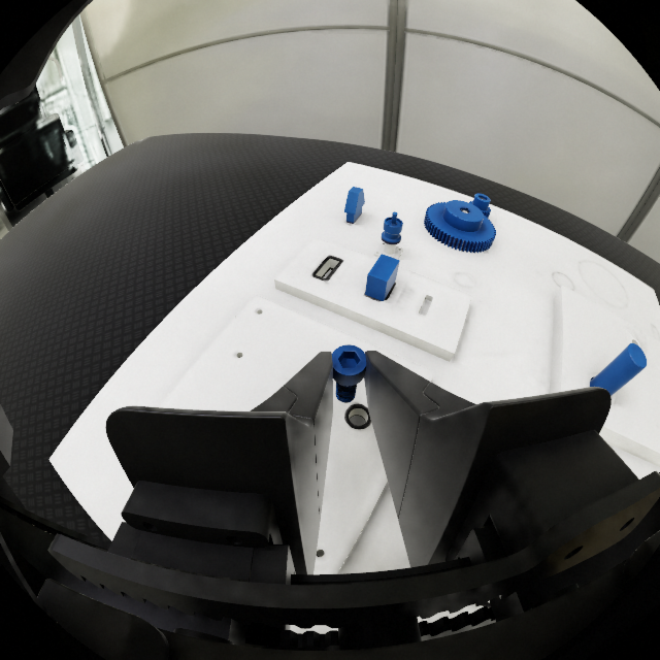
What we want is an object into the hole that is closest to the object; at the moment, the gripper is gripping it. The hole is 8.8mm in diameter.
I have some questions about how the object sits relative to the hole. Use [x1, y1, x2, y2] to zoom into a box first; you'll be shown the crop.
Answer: [290, 340, 400, 450]
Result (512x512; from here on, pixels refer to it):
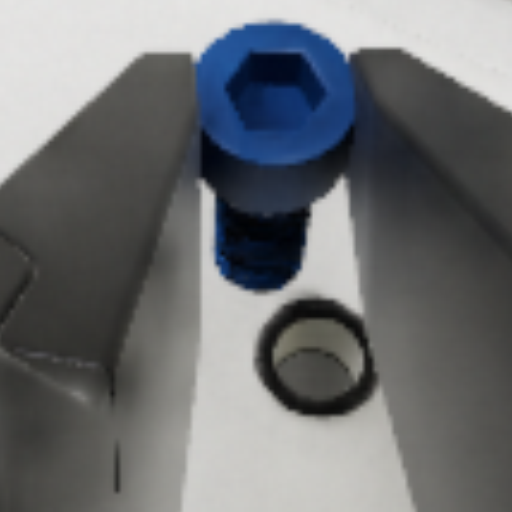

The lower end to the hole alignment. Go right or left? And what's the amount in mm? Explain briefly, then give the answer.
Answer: Lower end at (258, 254), hole at (318, 357)
Gap along the axis ≈ 15.0 mm
Pushed straight in, it lands at (251, 320)
Its miss has a component of 72.8 px left
Scale that way ≈ 10.24 px/mm
Offset = 72.8 / 10.24 = 7.1 mm
=> 7.1 mm right

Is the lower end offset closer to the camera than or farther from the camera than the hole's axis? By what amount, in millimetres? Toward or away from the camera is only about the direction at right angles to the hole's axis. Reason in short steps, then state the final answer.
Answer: Lower end at (258, 254), hole at (318, 357)
Gap along the axis ≈ 15.0 mm
Pushed straight in, it lands at (251, 320)
Its miss has a component of 25.3 px farther from the camera
Scale that way ≈ 9.45 px/mm
Offset = 25.3 / 9.45 = 2.7 mm
=> 2.7 mm farther

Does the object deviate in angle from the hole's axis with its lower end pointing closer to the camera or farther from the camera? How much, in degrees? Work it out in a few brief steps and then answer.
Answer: If it were straight, the object would be seen about 26° from end-on
It's seen about 25° from end-on
Its top leans 26 - 25 = 1° closer to the camera, so its lower end points farther from the camera
=> 1° farther

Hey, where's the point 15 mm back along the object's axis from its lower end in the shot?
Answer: (266, 174)

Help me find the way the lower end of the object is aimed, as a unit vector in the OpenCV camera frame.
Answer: [0.00, 0.60, 0.80]

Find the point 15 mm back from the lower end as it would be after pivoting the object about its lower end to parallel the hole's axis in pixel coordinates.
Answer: (267, 173)
